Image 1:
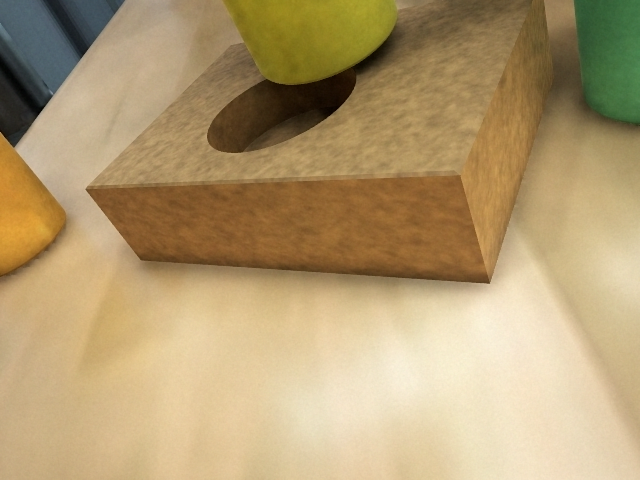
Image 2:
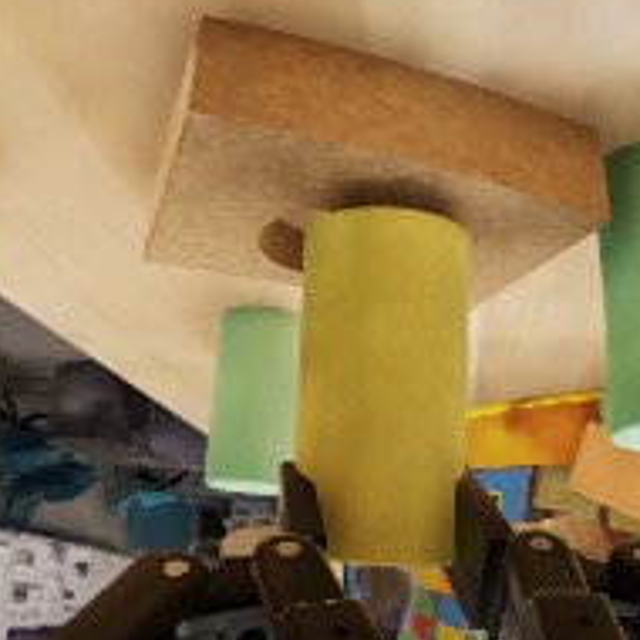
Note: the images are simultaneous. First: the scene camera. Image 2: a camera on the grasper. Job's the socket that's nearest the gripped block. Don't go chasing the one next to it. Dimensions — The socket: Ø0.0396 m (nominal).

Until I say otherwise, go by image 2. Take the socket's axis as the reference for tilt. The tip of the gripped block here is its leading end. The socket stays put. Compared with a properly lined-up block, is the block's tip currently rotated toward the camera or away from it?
The tip is rotated 8° toward the camera.
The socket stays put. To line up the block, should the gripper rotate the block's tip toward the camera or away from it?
Rotate the tip 8° away from the camera.
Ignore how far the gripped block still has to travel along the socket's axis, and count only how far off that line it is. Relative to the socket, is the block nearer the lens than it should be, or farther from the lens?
Nearer
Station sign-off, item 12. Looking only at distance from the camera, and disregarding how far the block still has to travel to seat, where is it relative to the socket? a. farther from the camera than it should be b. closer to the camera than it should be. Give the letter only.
b
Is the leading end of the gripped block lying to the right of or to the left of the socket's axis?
right
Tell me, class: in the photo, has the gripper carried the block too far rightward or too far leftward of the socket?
It has carried it too far rightward.
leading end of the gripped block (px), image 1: (326, 39)
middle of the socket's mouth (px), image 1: (279, 104)
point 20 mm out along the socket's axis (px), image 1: (243, 27)
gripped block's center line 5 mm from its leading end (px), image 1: (319, 22)
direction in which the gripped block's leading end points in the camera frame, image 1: [0.37, 0.62, 0.69]
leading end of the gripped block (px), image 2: (387, 234)
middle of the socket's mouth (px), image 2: (334, 247)
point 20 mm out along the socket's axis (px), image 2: (331, 319)
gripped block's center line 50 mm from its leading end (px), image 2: (378, 451)
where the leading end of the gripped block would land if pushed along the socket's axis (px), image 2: (387, 216)
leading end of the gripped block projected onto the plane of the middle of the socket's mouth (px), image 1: (333, 56)
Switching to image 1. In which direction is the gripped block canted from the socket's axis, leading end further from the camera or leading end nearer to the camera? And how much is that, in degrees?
further, 7 deg
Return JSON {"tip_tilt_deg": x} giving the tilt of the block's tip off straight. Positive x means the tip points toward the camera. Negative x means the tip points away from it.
{"tip_tilt_deg": -7}
